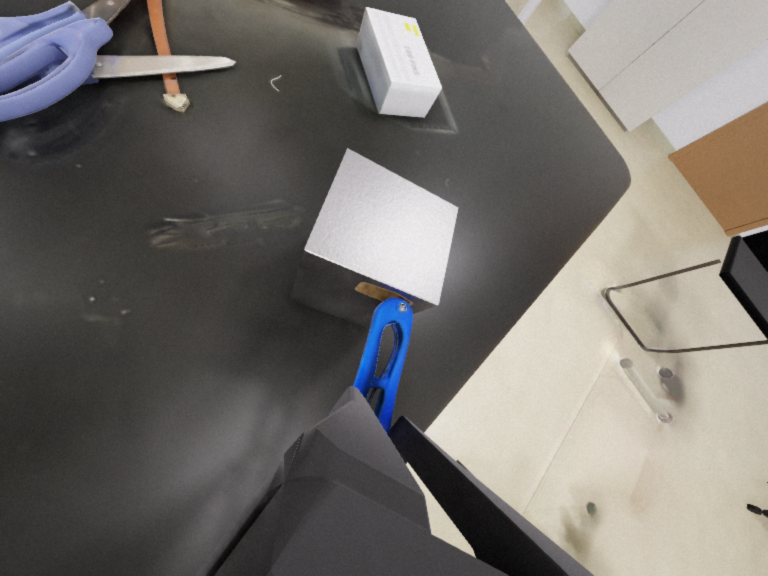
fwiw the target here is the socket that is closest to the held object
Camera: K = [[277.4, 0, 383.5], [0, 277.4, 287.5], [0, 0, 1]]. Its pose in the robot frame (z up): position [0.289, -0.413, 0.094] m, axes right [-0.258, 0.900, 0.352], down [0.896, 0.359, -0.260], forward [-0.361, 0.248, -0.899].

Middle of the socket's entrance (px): [384, 295]
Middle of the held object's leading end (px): [398, 299]
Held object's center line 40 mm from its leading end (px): [375, 388]
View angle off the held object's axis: 72°
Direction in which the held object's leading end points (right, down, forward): [0.26, -0.91, 0.34]
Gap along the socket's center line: 1.3 mm
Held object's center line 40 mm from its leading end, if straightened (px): [375, 388]
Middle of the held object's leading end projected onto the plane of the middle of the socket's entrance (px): [399, 297]
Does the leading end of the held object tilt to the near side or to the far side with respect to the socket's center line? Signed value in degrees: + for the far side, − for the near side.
-1
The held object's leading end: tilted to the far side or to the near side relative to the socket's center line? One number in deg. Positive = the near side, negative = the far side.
1
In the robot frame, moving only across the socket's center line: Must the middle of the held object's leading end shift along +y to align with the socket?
No
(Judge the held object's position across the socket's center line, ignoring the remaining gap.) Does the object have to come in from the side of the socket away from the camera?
No
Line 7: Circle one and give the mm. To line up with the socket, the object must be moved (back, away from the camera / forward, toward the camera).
Back, away from the camera, 2.8 mm
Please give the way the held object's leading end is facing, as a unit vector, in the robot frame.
[-1.00, -0.01, 0.02]
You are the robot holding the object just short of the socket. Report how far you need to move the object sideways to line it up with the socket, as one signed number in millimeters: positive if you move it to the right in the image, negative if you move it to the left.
-6.7 mm
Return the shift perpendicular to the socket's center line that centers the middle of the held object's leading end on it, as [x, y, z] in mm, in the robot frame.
[0.0, -5.5, -4.7]
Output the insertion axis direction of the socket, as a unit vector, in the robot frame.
[-1.00, 0.00, 0.00]
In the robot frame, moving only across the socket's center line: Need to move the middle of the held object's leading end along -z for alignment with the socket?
Yes
